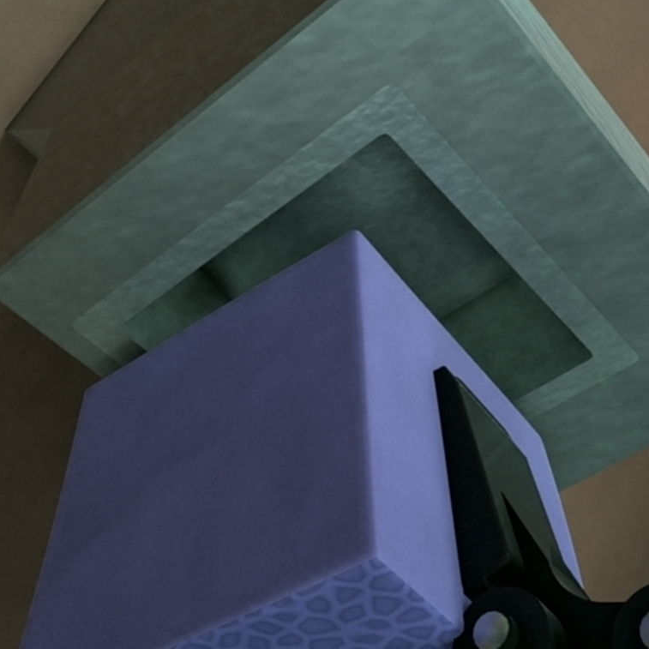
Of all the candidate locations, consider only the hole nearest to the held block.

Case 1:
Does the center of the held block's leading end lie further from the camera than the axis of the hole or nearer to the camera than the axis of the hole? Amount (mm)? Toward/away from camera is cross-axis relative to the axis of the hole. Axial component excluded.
10.6 mm further
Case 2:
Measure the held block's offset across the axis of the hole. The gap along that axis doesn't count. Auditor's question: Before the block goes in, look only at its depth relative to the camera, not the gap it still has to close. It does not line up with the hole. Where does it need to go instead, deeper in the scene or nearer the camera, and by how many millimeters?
Nearer the camera, 10.6 mm
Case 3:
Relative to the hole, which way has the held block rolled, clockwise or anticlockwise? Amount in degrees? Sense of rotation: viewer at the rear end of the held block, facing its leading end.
3.9° clockwise
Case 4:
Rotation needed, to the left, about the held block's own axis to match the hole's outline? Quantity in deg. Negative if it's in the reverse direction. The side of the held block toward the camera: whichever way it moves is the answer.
3.9
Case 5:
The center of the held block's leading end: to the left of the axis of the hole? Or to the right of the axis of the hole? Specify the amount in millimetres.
8.0 mm left
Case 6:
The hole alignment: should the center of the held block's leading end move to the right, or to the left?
right
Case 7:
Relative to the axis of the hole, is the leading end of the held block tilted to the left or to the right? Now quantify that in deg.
0.3° right
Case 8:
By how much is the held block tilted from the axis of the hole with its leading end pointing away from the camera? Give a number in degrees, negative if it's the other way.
-0.9
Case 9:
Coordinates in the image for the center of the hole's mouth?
[358, 341]
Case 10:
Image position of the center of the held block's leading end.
[317, 413]
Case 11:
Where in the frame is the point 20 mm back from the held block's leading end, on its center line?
[318, 502]
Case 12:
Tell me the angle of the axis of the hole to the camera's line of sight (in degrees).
41.5
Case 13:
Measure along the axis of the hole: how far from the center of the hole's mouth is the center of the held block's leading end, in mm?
7.3 mm
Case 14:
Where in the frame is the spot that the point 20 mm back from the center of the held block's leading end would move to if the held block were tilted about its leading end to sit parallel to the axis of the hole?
[319, 501]
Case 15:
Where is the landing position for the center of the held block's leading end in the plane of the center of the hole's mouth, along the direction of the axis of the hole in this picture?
[317, 385]
